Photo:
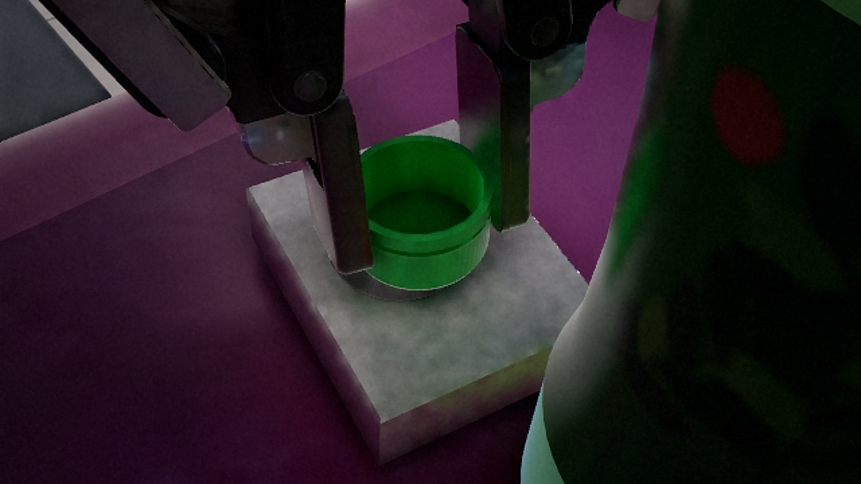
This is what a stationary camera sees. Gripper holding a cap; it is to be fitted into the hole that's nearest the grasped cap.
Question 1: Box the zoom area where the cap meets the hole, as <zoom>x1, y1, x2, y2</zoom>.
<zoom>250, 70, 550, 370</zoom>
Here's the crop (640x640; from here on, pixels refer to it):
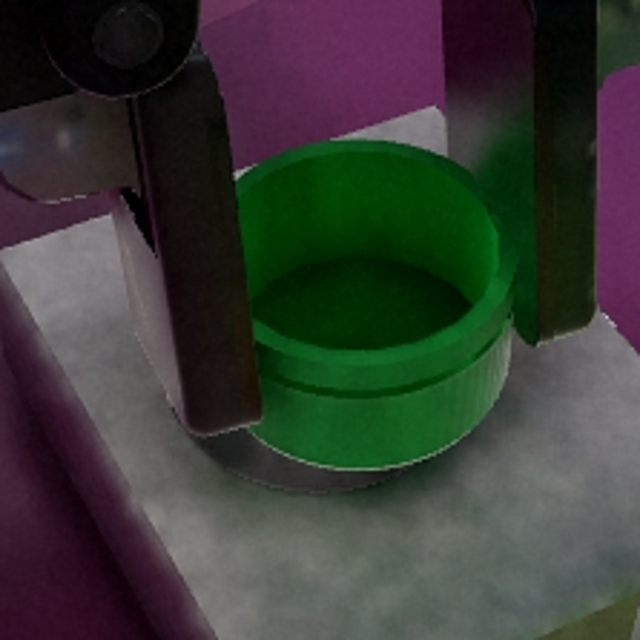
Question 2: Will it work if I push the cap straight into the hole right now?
No. Tilt the cap's upper end 3° to the right, pivoting on its lower end. Move the cap 4 mm to the left and 1 mm away from the viewer. Then push it straight in.
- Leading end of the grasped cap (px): (359, 364)
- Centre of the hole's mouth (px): (315, 371)
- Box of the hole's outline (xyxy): [164, 262, 464, 491]
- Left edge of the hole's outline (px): (164, 362)
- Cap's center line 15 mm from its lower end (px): (358, 257)
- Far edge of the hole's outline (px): (323, 262)
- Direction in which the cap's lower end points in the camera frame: [0.00, 0.66, 0.75]
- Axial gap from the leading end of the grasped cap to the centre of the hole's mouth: 3 mm
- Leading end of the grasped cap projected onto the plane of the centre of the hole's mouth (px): (358, 383)
